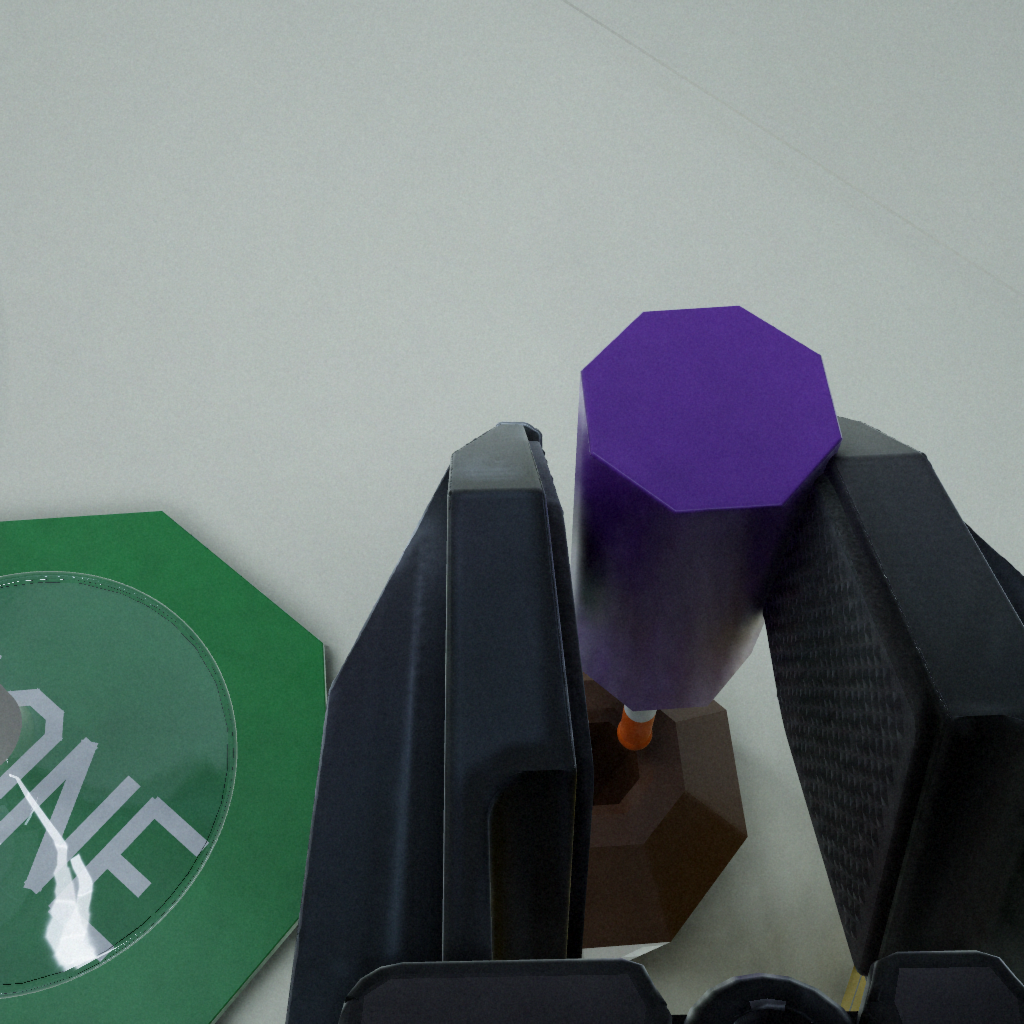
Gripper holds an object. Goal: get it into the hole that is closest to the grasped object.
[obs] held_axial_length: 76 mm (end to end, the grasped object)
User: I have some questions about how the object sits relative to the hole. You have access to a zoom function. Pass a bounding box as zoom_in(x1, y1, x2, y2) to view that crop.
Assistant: zoom_in(530, 610, 800, 880)
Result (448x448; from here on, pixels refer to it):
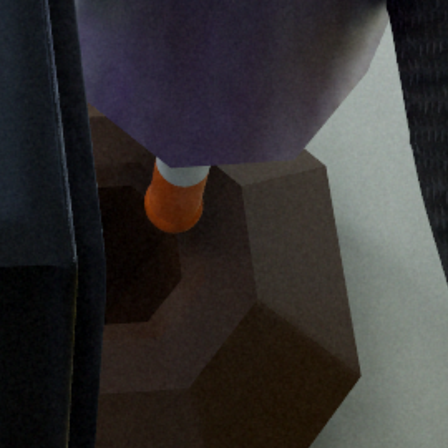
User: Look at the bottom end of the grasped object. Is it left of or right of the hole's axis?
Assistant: Right
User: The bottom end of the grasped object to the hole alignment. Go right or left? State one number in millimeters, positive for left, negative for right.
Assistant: 4.5
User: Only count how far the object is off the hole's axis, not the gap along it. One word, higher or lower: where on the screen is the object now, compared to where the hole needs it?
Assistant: higher
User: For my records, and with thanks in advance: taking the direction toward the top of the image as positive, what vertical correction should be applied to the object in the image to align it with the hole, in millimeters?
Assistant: -2.7 mm
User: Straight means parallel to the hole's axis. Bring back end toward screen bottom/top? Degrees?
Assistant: Toward screen bottom, 3°
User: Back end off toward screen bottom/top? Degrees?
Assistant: Toward screen top, 3°
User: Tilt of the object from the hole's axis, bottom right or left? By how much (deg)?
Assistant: Right, 6 degrees
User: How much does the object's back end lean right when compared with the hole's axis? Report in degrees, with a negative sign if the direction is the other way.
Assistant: -6
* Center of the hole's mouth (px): (114, 249)
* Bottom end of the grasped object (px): (171, 212)
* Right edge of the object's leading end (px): (198, 212)
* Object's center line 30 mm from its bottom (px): (204, 65)
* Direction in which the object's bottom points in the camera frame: [0.02, 0.50, 0.87]
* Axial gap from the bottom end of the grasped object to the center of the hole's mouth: 1.4 mm
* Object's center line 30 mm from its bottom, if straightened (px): (254, 92)
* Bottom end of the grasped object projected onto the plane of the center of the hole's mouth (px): (168, 217)
